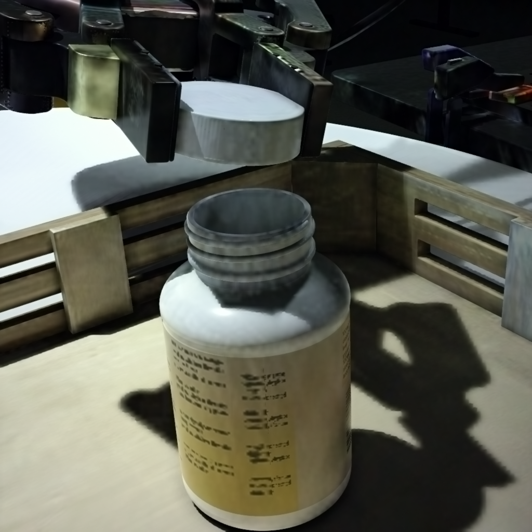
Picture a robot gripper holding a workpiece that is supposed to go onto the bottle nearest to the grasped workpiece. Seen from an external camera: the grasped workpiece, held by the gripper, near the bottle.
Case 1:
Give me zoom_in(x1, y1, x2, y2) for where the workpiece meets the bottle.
zoom_in(70, 40, 350, 320)
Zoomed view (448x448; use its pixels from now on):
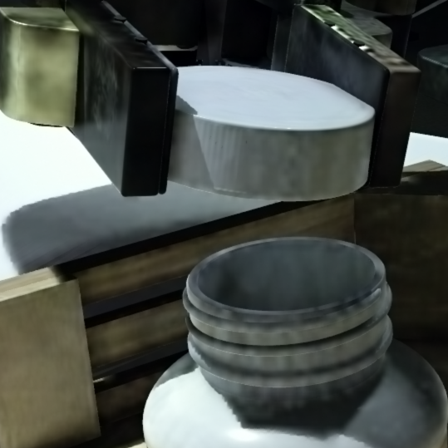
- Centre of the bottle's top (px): (286, 273)
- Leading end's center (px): (250, 162)
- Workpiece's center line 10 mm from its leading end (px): (257, 104)
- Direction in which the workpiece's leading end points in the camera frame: [-0.12, 0.90, 0.42]
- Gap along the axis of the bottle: 0.020 m
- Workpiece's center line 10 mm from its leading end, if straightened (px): (246, 104)
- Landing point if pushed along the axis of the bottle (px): (259, 269)

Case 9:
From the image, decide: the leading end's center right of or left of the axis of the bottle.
Left

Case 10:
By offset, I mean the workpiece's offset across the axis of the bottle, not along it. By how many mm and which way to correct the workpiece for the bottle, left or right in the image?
5 mm right

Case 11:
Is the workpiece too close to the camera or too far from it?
Too far

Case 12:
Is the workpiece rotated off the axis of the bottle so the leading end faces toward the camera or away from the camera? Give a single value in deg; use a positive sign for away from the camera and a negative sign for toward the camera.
-1.4

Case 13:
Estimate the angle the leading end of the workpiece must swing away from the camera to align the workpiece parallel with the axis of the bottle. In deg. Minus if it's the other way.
+1.4
